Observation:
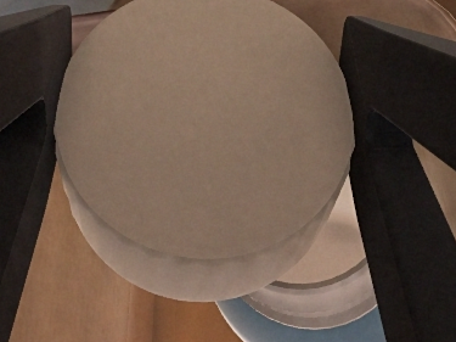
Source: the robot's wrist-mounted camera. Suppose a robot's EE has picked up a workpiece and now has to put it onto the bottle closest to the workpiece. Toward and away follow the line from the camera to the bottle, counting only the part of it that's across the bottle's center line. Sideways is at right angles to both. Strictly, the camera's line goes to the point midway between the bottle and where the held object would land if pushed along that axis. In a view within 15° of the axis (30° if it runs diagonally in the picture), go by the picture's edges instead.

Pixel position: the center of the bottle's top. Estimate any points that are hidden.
(294, 167)
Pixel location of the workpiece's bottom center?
(202, 144)
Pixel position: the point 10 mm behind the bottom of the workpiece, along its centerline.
(205, 109)
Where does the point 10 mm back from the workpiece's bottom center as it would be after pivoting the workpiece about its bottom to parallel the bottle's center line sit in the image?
(186, 120)
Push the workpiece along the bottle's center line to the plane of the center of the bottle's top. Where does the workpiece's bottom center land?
(216, 168)
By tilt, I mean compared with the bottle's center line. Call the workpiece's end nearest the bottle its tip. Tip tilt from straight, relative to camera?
2° toward the camera.
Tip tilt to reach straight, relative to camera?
2° away from the camera.
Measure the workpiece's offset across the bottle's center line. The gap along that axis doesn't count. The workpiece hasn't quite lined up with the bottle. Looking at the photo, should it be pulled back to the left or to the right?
It should be pulled back to the right.
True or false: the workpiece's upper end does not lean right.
false
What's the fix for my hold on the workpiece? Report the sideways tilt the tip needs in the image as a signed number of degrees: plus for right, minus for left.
17°
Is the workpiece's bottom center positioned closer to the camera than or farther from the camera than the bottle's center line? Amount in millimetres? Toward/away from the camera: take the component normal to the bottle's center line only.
5.7 mm farther
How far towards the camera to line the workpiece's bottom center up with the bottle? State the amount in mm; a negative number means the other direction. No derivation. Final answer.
5.7
